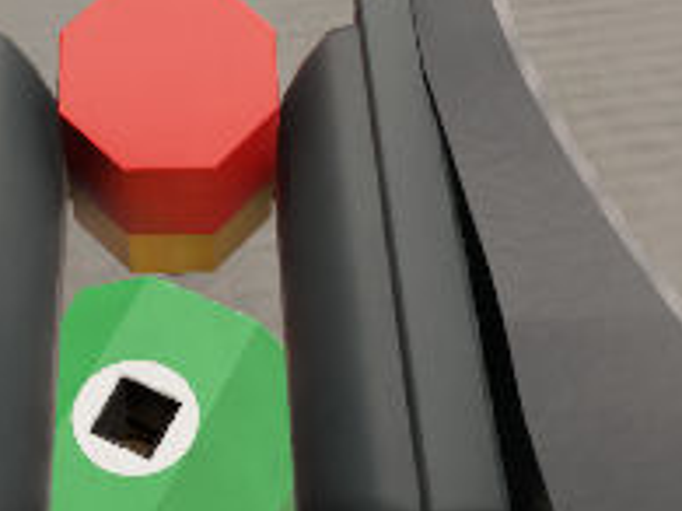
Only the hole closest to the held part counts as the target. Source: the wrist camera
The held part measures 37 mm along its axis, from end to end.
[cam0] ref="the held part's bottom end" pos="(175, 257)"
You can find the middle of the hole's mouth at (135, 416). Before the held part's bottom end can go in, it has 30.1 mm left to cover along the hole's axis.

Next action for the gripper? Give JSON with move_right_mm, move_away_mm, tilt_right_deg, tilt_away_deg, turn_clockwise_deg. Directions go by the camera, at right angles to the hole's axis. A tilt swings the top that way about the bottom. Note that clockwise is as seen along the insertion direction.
{"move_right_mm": -5.0, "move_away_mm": 0.8, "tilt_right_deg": 0, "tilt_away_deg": 12, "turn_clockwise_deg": 0}

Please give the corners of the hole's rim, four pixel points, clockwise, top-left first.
(123, 377), (179, 403), (148, 456), (91, 429)

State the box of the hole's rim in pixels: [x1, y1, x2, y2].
[91, 377, 179, 456]

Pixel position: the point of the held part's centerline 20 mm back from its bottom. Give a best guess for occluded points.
(171, 165)

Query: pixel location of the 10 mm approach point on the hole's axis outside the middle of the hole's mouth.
(131, 367)

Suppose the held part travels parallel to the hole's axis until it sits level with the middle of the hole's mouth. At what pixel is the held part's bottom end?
(184, 419)

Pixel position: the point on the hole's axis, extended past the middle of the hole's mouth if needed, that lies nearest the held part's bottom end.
(120, 254)

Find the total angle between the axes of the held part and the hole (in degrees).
12°
